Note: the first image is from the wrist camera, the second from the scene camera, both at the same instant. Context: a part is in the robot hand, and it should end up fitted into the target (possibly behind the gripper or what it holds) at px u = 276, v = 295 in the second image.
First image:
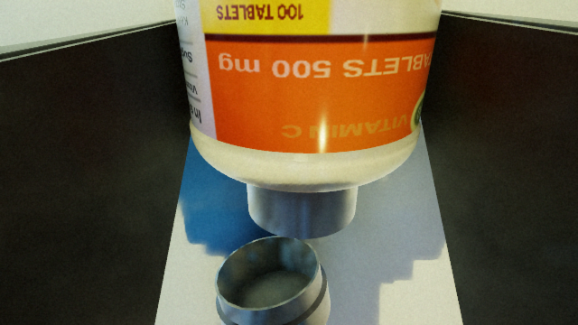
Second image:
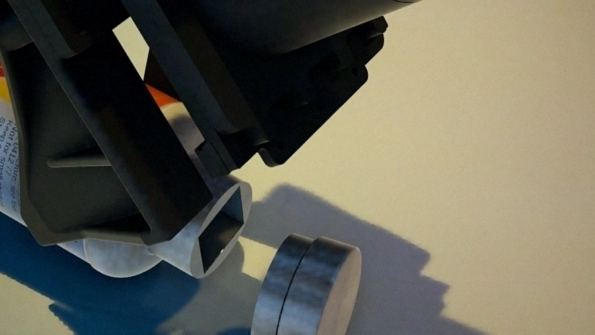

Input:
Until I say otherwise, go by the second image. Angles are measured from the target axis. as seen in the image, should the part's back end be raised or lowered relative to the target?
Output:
it should be lowered.

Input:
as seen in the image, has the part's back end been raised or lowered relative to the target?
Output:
it's been raised.

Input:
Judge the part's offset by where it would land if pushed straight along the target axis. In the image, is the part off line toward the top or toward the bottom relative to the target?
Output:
Toward the top

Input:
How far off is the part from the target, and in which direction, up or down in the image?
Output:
12.9 mm up

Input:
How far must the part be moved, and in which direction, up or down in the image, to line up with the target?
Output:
12.9 mm down

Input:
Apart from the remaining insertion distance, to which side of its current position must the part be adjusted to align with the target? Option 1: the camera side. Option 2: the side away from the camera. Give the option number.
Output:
1

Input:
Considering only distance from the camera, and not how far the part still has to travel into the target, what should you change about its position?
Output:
Move it closer to the camera

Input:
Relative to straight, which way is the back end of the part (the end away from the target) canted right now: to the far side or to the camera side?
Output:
Far side
